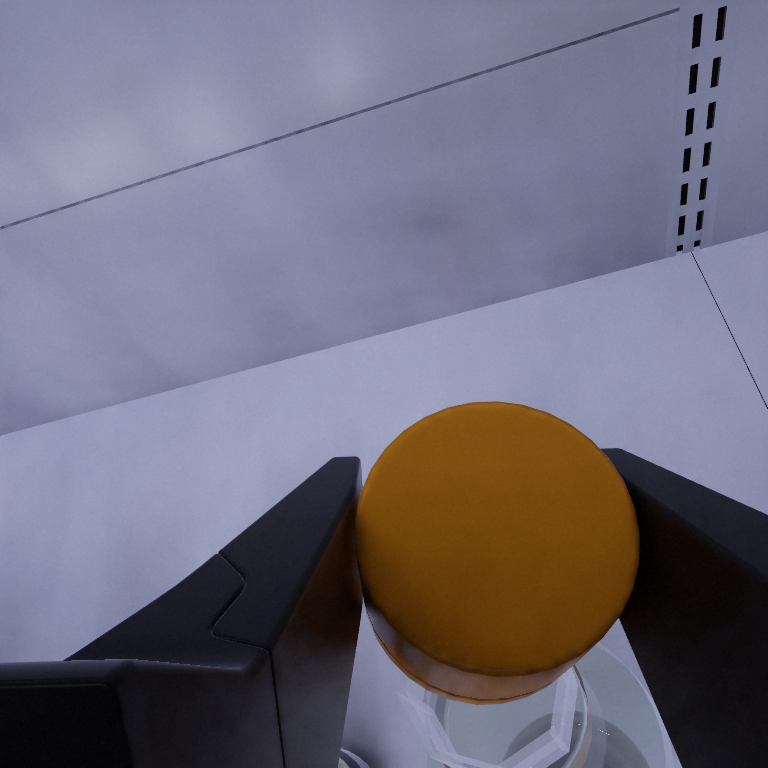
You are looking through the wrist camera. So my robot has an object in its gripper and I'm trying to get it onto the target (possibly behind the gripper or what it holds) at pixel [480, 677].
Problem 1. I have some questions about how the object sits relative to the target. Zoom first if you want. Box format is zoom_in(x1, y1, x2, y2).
zoom_in(280, 378, 670, 768)
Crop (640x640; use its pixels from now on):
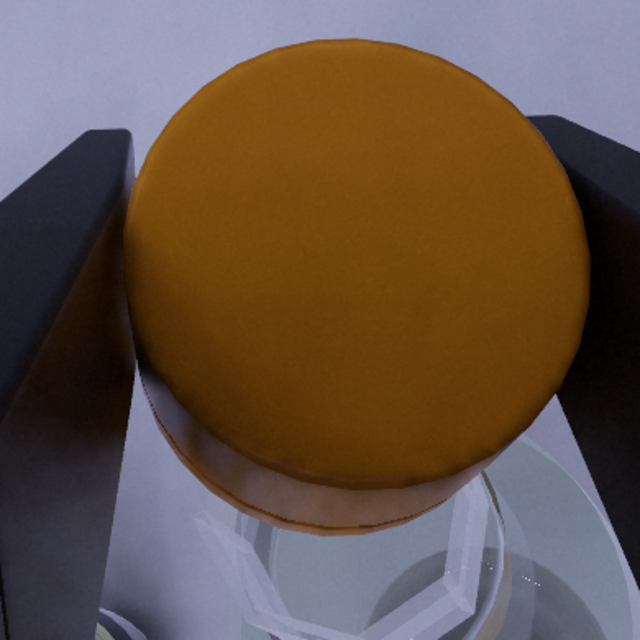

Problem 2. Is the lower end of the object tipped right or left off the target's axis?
left

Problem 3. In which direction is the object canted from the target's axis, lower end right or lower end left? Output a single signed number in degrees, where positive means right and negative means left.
-14.1

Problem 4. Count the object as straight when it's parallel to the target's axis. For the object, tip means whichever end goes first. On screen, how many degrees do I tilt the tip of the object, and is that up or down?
4.1°, down

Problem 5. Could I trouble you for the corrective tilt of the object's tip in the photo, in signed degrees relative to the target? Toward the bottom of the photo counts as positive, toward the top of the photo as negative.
+4.1°

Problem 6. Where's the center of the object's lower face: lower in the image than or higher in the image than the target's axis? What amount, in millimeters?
9.6 mm higher

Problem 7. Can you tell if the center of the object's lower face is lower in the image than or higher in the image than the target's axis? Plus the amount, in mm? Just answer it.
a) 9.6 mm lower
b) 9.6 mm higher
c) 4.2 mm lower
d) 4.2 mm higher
b

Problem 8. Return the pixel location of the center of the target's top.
[329, 491]

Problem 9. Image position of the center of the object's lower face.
[325, 331]

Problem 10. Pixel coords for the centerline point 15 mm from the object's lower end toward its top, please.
[341, 284]

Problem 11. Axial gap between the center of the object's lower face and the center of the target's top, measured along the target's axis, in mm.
Unclear from nearly end-on: roughly 17 to 30 mm. A side view would help.

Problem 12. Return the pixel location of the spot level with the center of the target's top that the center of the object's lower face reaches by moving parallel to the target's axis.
[358, 389]

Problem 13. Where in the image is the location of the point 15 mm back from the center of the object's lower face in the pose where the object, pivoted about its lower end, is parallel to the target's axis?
[293, 274]

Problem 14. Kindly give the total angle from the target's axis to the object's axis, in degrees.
14.7
